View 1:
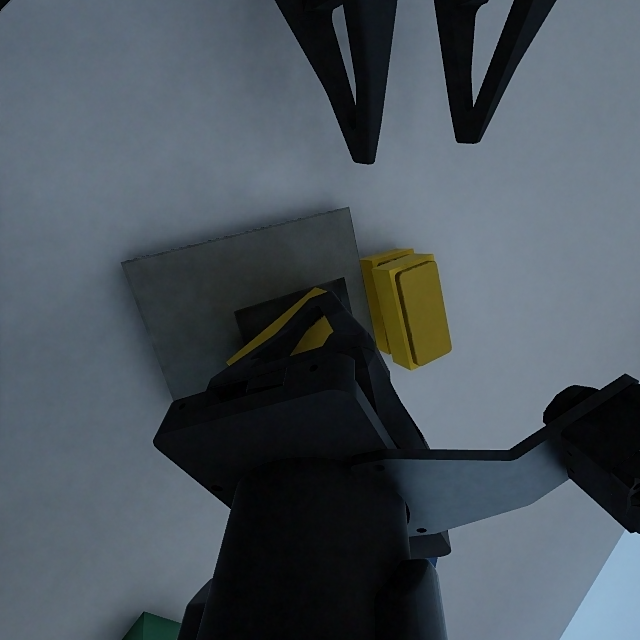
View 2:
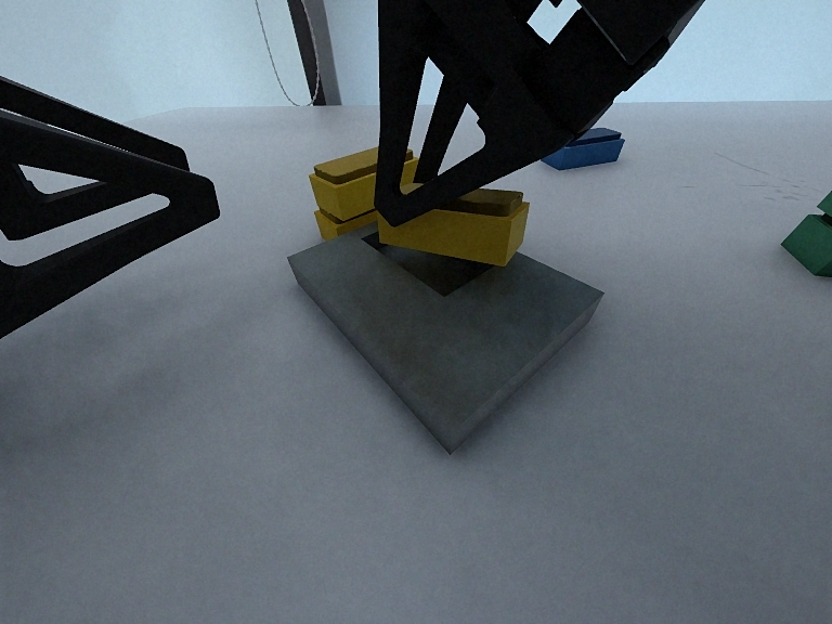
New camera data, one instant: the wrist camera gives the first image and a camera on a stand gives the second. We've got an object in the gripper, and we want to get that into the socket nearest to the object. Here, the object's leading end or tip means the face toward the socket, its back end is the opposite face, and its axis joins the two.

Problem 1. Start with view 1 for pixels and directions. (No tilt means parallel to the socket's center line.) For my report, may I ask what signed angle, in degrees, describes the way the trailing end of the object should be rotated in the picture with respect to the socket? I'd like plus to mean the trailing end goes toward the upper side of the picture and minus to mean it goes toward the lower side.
+6°
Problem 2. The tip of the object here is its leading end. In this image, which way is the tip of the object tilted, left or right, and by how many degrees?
Left, 9 degrees
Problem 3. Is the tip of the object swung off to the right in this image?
No.
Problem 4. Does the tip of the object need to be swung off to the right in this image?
Yes.
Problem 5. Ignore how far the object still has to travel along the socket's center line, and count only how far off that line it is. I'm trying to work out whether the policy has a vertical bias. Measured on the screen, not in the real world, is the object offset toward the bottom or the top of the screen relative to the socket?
Bottom
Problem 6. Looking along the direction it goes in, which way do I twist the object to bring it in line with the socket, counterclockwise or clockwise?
Twist it 21° clockwise.
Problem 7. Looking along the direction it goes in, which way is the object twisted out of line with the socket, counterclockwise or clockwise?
It's twisted 21° counterclockwise out of line.
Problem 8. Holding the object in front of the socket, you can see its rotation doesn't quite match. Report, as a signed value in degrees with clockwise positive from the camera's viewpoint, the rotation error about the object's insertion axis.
-21 degrees
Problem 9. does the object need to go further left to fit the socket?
no
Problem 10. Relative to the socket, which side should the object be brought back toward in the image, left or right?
Right
